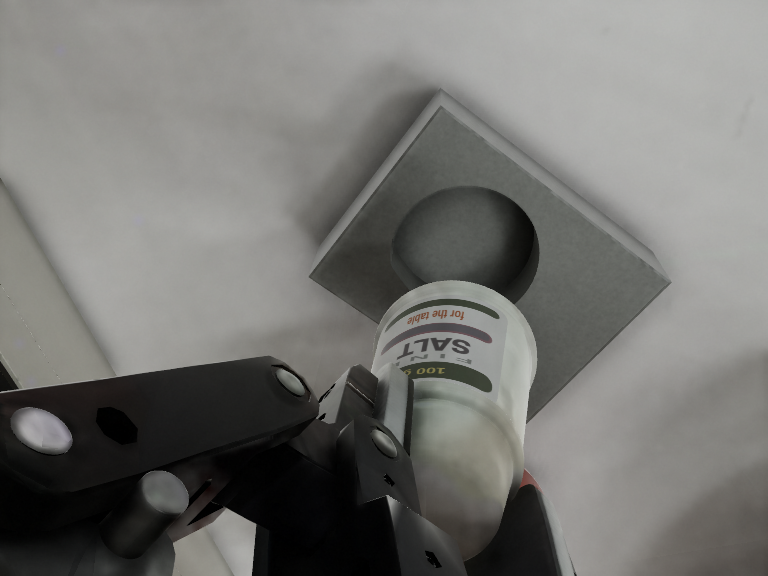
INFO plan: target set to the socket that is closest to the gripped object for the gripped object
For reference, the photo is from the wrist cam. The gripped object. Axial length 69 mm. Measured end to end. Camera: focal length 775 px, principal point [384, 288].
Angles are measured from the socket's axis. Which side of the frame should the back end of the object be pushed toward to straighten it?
Right
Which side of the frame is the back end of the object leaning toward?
Left
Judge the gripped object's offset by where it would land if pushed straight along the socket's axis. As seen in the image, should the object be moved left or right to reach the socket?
Right
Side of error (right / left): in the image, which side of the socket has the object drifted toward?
Left
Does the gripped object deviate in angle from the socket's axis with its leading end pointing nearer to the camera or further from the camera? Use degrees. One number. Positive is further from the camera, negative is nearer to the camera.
+2
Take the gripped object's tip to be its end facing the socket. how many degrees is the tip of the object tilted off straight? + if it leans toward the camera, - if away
-2°
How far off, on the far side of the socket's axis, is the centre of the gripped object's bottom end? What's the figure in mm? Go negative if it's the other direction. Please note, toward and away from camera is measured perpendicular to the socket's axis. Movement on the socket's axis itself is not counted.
+14
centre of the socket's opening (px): [464, 256]
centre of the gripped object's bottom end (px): [454, 353]
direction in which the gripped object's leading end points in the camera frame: [0.16, -0.41, 0.90]
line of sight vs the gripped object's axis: 29°
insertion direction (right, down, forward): [0.06, -0.43, 0.90]
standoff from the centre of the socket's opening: 33 mm
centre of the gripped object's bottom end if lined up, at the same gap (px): [468, 306]
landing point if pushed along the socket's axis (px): [452, 299]
